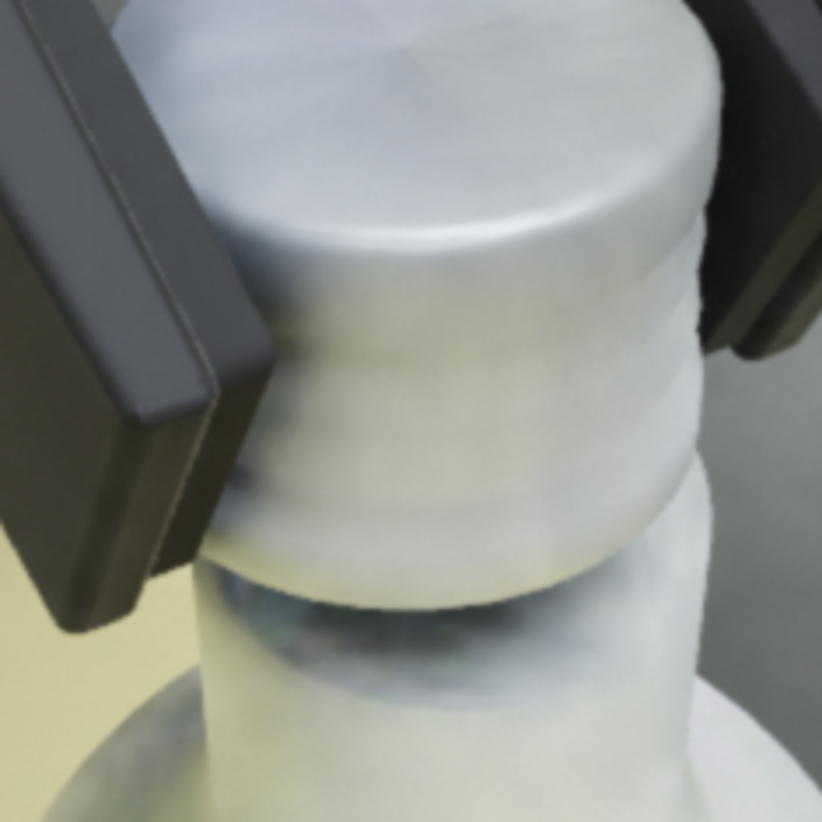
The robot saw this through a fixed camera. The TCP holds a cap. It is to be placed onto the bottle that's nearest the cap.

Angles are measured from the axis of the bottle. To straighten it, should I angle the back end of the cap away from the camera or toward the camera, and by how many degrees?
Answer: Toward the camera, 8 degrees

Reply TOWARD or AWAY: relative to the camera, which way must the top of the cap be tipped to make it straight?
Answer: TOWARD

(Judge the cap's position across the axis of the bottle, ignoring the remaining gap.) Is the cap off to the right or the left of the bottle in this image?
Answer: The left
